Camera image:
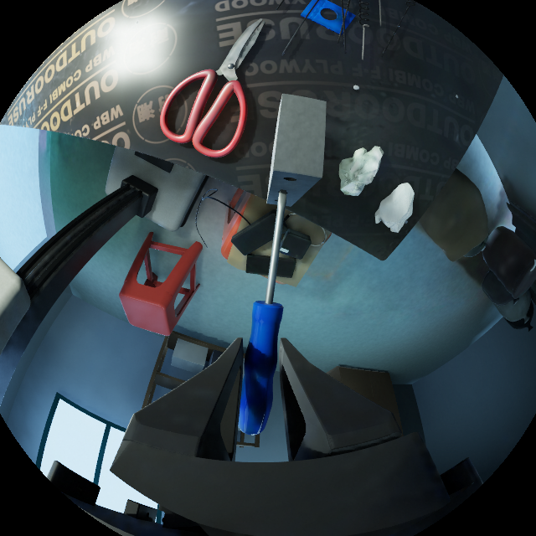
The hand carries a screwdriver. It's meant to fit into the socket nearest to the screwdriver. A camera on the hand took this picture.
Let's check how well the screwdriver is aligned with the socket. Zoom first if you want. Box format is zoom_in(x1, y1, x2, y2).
zoom_in(220, 160, 320, 260)
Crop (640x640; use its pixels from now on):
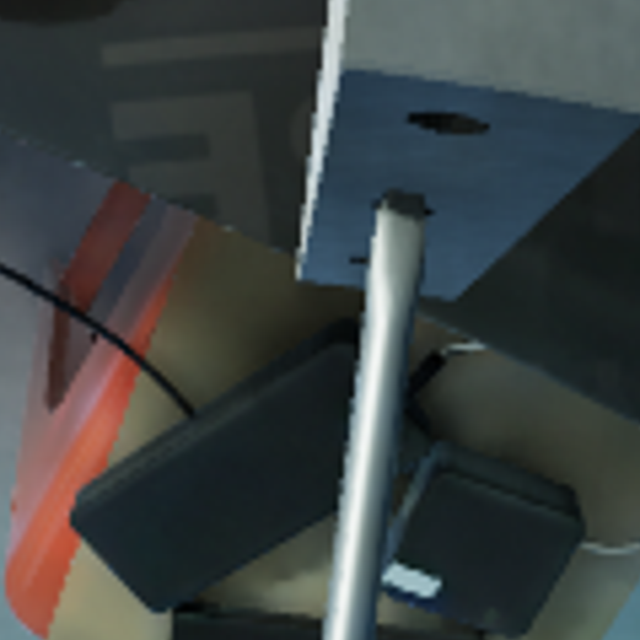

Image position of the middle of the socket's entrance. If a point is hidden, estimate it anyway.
(402, 208)

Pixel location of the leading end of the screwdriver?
(405, 192)

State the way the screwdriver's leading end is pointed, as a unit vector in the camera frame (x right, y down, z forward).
[0.13, -0.99, 0.02]

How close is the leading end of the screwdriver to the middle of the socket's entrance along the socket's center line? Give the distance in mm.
1 mm

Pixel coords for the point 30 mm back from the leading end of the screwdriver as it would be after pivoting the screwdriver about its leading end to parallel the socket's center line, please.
(367, 532)

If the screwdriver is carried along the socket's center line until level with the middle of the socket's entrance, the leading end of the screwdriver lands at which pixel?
(406, 185)

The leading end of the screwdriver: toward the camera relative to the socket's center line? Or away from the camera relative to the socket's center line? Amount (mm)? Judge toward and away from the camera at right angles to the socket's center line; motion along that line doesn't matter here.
Unclear from this view: probably between 13 mm toward and 2 mm toward. A closer look or another angle would help.

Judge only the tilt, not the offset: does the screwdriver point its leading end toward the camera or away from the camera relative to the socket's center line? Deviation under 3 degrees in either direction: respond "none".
Away

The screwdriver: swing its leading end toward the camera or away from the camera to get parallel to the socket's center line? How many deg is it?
Toward, 10 degrees

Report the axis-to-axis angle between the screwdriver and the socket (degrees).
10 degrees
